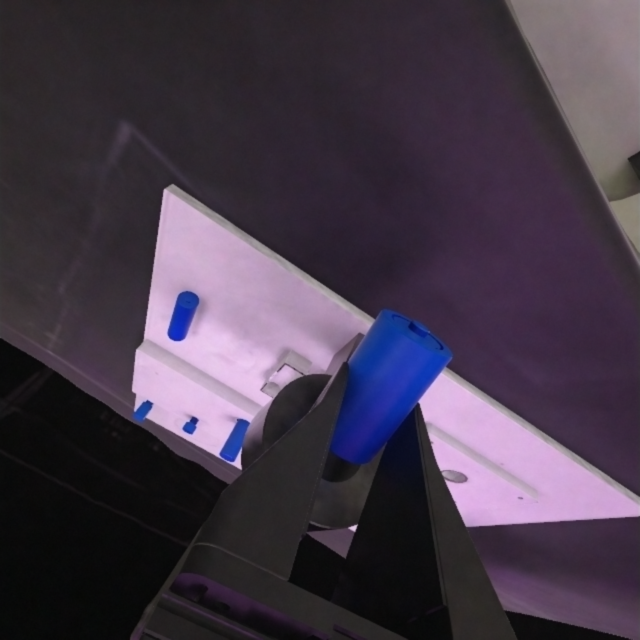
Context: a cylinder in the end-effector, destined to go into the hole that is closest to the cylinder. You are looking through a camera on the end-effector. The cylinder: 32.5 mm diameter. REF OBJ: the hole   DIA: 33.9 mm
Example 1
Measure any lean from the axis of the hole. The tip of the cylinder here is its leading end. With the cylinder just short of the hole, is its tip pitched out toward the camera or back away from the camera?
Out toward the camera
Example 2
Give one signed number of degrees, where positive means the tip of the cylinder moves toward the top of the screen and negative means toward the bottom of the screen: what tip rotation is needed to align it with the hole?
22.6
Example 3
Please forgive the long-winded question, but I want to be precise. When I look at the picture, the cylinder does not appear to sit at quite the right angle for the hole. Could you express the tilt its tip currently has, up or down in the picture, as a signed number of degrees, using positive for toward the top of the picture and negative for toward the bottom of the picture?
-22.6°
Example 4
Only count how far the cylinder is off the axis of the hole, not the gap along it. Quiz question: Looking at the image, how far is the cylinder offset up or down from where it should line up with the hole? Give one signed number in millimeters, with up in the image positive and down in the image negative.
+0.8 mm
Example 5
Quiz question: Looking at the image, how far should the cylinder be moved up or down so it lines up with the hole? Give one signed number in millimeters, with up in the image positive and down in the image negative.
-0.8 mm
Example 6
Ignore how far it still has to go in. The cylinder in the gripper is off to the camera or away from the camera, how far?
Away from the camera, 1.6 mm.
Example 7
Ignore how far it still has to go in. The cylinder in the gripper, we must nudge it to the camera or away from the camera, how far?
To the camera, 1.6 mm.
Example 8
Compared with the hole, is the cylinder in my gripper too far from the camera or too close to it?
It's too far from the camera.
